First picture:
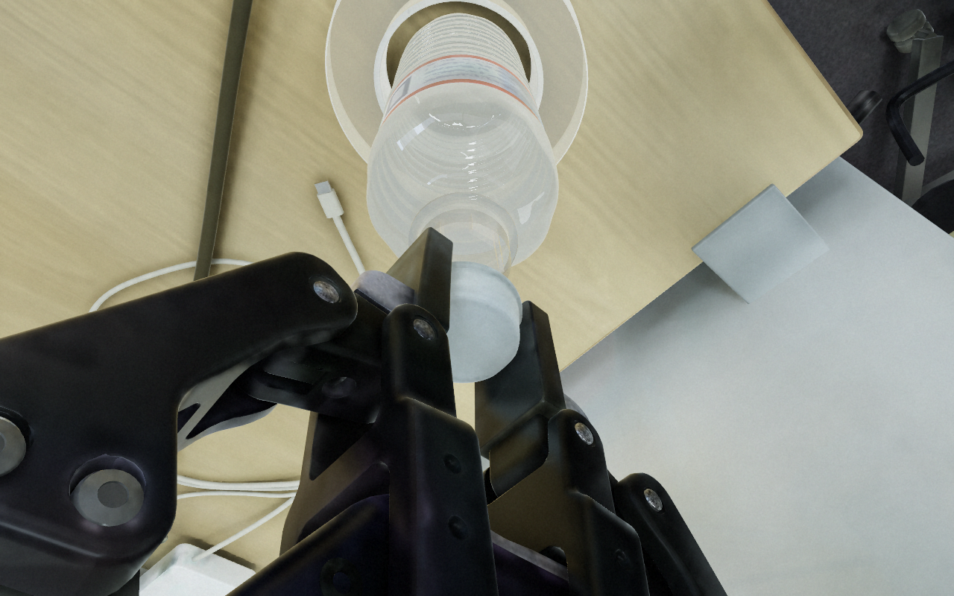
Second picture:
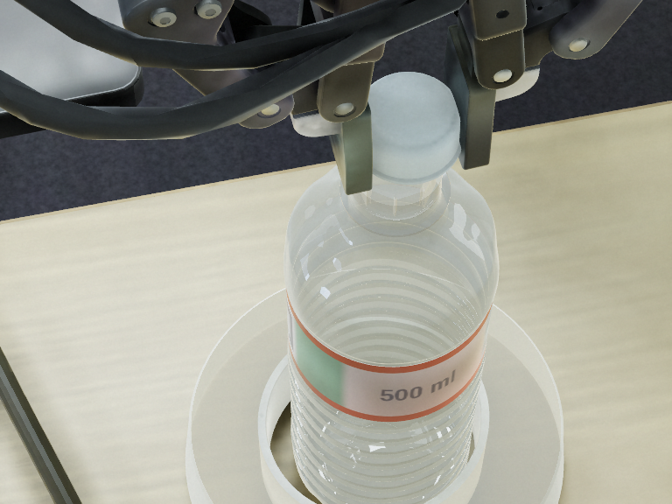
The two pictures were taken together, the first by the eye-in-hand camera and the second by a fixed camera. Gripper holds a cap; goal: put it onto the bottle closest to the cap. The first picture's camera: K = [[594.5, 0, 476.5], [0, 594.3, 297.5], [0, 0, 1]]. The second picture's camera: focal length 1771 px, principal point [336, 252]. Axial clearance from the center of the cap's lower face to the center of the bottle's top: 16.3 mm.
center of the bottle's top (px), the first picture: [463, 265]
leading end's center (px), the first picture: [462, 311]
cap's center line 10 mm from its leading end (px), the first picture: [461, 337]
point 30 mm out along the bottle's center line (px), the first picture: [464, 336]
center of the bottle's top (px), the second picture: [396, 165]
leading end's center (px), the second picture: [407, 137]
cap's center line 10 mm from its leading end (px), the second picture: [408, 117]
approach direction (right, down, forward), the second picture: [0.00, 0.51, 0.86]
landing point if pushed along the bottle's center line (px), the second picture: [405, 172]
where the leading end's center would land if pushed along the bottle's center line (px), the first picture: [462, 275]

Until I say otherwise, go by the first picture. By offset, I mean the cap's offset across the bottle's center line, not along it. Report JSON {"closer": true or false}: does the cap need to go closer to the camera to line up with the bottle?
{"closer": true}

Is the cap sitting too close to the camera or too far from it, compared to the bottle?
Too far

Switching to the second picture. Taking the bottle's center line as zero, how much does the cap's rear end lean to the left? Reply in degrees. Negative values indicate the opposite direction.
0
